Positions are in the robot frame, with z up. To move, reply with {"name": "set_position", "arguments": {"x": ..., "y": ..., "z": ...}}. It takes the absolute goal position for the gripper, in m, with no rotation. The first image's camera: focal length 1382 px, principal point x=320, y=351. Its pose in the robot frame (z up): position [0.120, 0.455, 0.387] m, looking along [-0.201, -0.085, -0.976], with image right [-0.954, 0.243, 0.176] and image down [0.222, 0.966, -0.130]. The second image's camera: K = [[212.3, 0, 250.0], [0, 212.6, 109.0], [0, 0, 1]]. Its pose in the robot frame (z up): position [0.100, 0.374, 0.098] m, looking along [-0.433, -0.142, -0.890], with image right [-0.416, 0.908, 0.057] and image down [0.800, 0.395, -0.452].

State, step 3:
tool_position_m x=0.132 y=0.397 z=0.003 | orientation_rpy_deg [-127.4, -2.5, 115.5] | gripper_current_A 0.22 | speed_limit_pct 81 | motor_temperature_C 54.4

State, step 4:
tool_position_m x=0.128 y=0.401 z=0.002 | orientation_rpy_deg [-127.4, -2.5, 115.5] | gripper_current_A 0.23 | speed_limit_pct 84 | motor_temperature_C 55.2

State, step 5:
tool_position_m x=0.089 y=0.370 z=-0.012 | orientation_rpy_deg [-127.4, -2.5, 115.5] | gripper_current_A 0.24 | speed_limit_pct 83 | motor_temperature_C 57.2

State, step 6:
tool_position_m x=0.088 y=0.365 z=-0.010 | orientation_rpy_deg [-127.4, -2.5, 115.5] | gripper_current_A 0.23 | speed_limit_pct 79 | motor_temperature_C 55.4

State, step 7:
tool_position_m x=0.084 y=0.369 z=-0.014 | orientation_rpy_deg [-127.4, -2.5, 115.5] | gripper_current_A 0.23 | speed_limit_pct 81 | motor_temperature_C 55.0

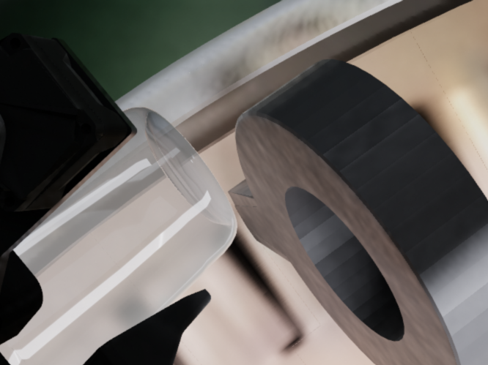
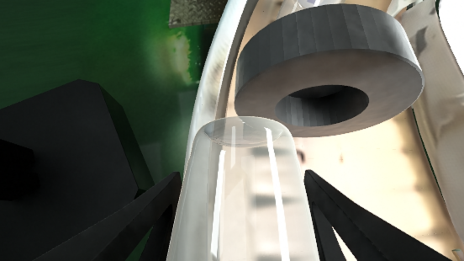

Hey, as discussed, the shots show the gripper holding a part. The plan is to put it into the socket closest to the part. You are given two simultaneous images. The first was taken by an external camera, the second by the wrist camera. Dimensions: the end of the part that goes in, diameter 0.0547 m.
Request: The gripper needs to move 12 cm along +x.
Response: {"name": "set_position", "arguments": {"x": 0.204, "y": 0.369, "z": -0.014}}
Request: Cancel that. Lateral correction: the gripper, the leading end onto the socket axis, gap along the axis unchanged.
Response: {"name": "set_position", "arguments": {"x": 0.065, "y": 0.414, "z": -0.030}}
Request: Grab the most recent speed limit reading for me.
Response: 81%
